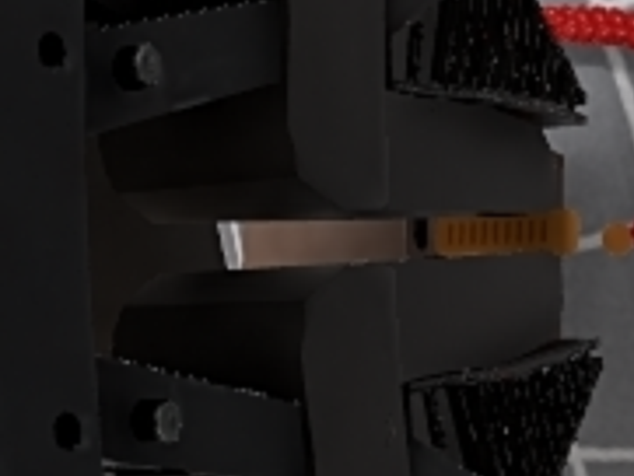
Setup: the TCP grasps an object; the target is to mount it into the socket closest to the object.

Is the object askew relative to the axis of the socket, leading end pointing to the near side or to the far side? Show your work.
If it were straight, the object would be seen about 64° from end-on
It's seen about 45° from end-on
Its tail end leans 64 - 45 = 19° to the near side, so its leading end points to the far side
=> Far side
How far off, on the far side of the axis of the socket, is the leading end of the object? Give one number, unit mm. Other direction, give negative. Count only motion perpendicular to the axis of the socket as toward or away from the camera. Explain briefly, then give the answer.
Leading end at (439, 234), socket at (421, 225)
Gap along the axis ≈ 4.4 mm
Pushed straight in, it lands at (417, 235)
Its miss has a component of 4.7 px to the near side
Scale that way ≈ 2.53 px/mm
Offset = 4.7 / 2.53 = 1.9 mm
=> -1.9
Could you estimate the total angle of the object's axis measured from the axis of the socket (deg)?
20°
